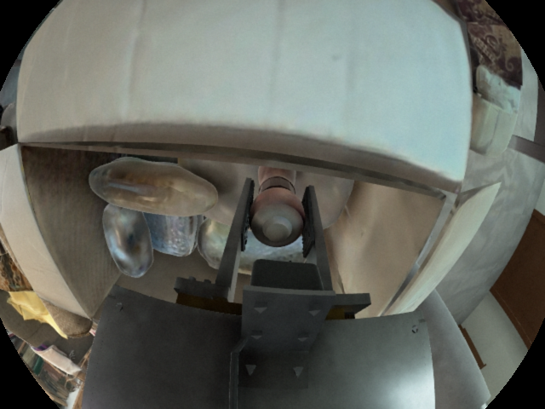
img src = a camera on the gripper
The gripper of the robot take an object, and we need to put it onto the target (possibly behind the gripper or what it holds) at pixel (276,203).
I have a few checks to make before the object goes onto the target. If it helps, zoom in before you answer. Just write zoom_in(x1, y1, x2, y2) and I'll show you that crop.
zoom_in(250, 160, 350, 260)
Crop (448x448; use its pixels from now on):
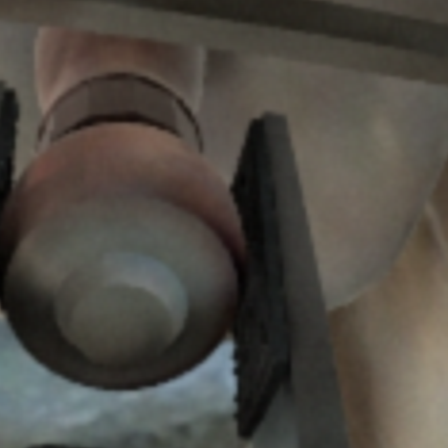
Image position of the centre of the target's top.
x=118, y=192
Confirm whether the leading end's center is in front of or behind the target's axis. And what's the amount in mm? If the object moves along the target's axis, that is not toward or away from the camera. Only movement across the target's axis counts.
In front, 5.2 mm
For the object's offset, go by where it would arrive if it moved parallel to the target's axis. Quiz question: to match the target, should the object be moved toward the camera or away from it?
Away from it
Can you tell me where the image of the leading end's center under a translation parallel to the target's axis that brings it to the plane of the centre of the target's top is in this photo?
x=120, y=169
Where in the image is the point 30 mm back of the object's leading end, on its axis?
x=121, y=326
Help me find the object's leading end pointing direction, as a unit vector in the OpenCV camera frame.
[0.01, -0.46, 0.89]
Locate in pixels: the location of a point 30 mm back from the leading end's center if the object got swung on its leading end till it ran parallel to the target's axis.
x=119, y=322
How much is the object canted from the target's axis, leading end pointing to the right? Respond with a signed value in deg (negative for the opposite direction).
-1
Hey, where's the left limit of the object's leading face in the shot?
x=7, y=225
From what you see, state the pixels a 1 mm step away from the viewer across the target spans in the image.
4.5
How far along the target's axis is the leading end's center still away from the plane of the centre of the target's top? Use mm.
23.8 mm
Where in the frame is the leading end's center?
x=119, y=225
